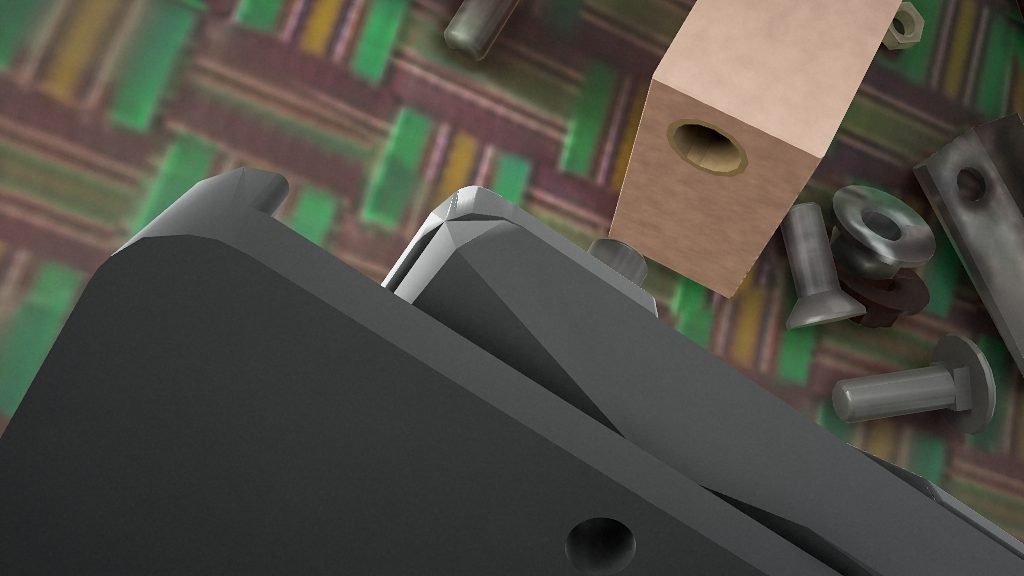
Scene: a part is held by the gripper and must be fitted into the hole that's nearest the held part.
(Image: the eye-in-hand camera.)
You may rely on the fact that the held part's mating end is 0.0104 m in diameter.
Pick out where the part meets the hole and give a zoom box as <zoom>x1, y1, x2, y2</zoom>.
<zoom>520, 20, 850, 350</zoom>
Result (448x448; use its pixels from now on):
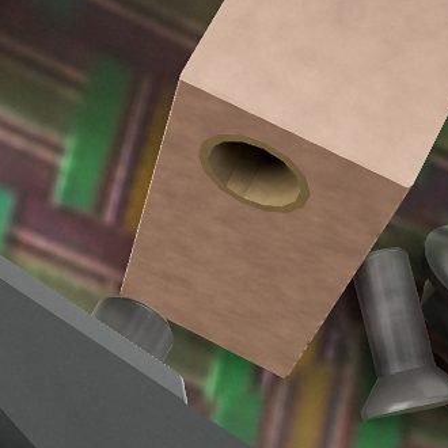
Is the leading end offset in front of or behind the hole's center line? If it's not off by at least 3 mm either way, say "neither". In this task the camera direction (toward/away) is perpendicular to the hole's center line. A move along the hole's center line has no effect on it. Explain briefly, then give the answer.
Leading end at (139, 315), hole at (253, 174)
Gap along the axis ≈ 29.1 mm
Pushed straight in, it lands at (242, 133)
Its miss has a component of 30.5 px toward the viewer
Scale that way ≈ 4.14 px/mm
Offset = 30.5 / 4.14 = 7.4 mm
So: In front
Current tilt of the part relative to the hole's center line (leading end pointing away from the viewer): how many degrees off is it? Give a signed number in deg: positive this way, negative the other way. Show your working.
If it were straight, the part would be seen about 66° from end-on
It's seen about 67° from end-on
Its back end leans 67 - 66 = 1° away from the viewer, so its leading end points toward the viewer
So: -1
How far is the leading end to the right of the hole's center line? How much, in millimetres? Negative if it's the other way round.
-3.8
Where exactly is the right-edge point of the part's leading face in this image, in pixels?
(177, 336)
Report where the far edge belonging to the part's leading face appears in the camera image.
(132, 330)
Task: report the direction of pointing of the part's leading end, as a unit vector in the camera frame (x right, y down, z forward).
[0.49, -0.81, 0.32]
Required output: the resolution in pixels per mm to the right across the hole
7.5
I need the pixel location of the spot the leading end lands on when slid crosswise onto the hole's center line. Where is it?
(155, 351)
